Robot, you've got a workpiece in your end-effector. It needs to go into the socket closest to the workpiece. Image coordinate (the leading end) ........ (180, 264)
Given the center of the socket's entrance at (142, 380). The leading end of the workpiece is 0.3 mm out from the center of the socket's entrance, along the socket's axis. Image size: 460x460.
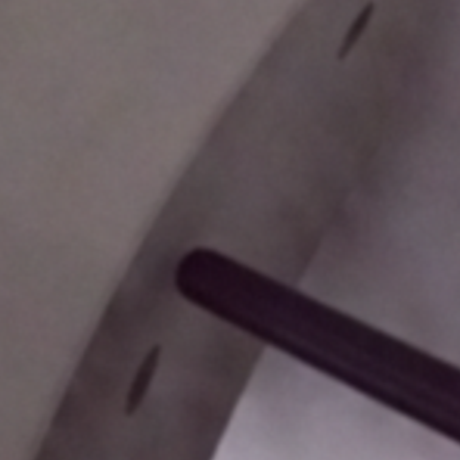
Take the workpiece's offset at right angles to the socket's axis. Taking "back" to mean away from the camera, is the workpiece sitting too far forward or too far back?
too far forward
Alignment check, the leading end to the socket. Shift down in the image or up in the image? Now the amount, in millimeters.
9 mm down
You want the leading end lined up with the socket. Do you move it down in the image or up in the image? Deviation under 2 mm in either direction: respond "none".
Down
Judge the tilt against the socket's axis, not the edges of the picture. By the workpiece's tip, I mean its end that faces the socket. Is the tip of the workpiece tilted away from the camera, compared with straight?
Yes
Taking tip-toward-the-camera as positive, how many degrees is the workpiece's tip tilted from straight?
-6 degrees
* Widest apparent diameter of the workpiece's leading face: 55 px
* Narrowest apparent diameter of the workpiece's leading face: 17 px
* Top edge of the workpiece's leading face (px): (192, 240)
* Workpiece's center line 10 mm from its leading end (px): (286, 318)
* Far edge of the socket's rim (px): (151, 381)
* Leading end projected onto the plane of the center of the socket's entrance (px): (176, 262)
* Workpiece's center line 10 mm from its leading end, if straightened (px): (289, 318)
